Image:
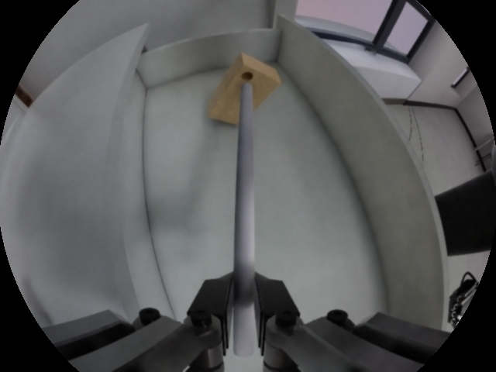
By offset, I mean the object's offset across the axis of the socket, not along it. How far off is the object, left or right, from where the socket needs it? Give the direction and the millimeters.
3 mm left

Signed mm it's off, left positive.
3 mm

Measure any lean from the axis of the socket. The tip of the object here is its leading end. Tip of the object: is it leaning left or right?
Right.

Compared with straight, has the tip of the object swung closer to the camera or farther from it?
farther

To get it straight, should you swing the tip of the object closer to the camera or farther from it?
closer

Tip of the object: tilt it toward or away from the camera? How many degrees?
Toward, 9°

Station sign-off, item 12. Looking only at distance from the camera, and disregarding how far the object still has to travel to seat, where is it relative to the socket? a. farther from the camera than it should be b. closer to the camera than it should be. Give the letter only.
a

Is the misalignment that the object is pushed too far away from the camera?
Yes

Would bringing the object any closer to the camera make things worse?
No
